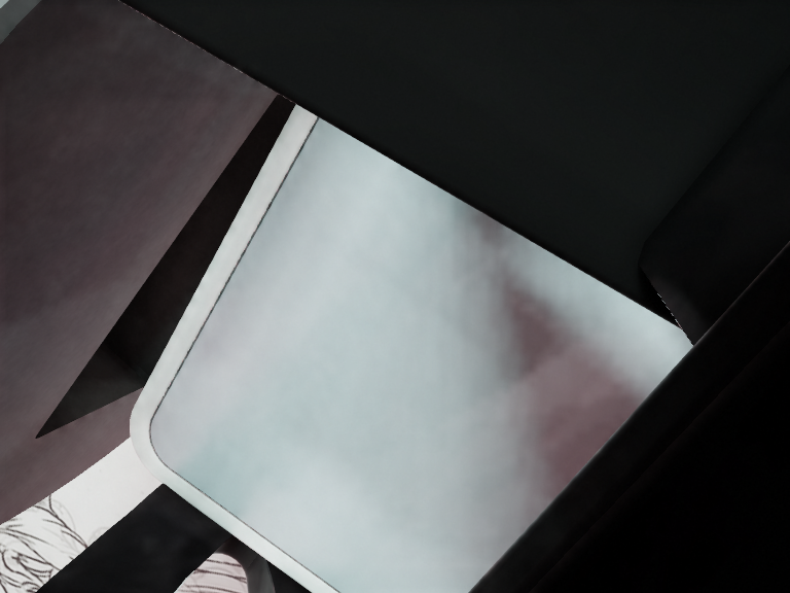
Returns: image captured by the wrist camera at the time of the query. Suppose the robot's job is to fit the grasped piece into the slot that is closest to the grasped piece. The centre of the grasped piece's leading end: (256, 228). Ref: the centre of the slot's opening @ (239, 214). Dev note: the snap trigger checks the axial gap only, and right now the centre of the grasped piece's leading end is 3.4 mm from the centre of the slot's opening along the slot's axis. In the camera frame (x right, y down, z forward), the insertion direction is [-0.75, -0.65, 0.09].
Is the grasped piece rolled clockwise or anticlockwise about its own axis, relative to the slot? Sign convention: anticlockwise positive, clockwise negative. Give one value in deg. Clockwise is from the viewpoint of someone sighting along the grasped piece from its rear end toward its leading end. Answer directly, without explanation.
7
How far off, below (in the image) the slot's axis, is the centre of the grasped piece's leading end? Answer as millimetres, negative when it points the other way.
0
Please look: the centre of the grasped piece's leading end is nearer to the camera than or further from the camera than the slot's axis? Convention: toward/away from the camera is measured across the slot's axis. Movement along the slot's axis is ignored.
Nearer
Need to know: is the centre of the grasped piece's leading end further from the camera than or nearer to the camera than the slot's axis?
Nearer
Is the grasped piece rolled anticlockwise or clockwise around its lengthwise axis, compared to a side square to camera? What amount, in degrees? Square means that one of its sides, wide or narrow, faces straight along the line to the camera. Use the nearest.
Anticlockwise, 25°
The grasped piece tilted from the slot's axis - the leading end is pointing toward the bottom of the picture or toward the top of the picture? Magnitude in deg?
Down, 6°
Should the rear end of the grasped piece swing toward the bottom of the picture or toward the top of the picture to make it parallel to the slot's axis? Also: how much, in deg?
Down, 6°
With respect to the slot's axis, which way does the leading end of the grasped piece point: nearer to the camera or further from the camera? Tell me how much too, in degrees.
Nearer, 1°
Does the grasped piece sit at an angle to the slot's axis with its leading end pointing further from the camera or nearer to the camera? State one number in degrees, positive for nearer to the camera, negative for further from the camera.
1
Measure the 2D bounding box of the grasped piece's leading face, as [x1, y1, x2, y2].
[118, 12, 399, 431]
